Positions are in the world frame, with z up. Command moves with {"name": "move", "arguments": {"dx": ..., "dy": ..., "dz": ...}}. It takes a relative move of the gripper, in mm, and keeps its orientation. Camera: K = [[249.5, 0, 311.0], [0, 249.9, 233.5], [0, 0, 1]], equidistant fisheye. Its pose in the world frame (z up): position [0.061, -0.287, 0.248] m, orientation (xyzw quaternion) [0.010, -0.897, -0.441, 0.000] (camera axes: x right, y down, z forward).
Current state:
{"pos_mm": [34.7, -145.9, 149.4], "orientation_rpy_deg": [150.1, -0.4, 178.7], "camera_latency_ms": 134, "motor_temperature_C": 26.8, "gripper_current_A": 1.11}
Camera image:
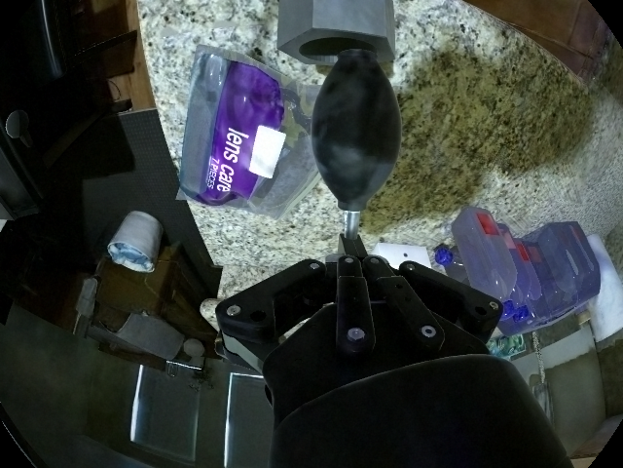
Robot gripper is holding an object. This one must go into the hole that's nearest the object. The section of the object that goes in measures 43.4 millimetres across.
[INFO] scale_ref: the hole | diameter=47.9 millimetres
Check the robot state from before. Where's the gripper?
[34.7, -145.9, 149.4]
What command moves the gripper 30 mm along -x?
{"name": "move", "arguments": {"dx": -30.0, "dy": 0.0, "dz": 0.0}}
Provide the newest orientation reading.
[150.1, -0.4, 178.7]
